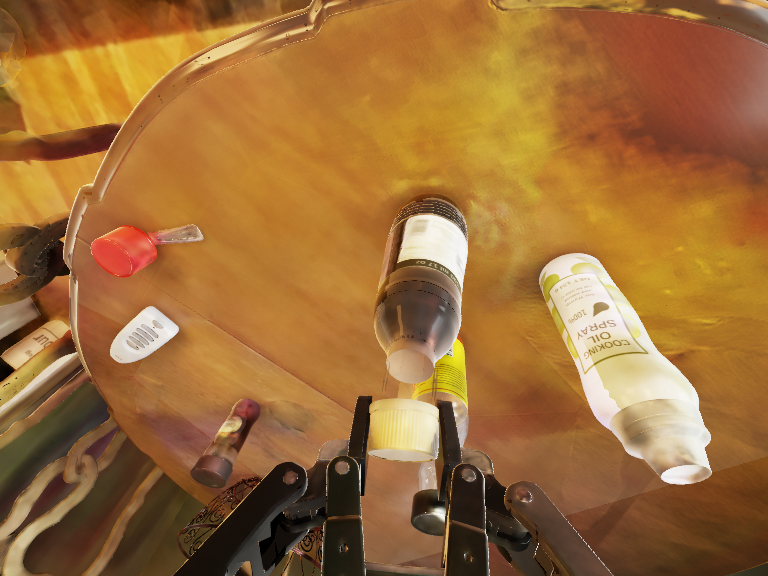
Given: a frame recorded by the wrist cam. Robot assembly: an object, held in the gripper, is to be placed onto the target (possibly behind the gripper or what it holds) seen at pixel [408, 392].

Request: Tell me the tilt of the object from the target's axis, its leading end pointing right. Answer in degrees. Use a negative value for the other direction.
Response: -4.5
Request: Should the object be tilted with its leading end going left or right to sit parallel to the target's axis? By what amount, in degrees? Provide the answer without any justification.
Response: Right, 4.5 deg
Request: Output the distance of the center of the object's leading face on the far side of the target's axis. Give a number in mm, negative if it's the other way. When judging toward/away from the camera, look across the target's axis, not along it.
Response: 3.2
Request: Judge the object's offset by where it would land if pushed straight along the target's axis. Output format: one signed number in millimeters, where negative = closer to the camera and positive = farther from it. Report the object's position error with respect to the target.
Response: 3.2
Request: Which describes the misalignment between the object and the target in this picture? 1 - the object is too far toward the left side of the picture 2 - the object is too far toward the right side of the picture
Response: 1
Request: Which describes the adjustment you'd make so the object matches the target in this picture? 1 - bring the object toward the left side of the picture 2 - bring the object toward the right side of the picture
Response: 2
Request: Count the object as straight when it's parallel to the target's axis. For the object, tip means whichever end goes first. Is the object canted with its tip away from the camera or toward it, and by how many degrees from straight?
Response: Tip toward the camera, 21.7°
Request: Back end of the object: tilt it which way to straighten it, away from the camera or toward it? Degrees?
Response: Toward the camera, 21.7°
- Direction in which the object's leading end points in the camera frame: [0.08, -0.82, 0.57]
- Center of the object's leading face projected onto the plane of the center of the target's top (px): (405, 396)
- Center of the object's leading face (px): (403, 409)
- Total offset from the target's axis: 3.5 mm
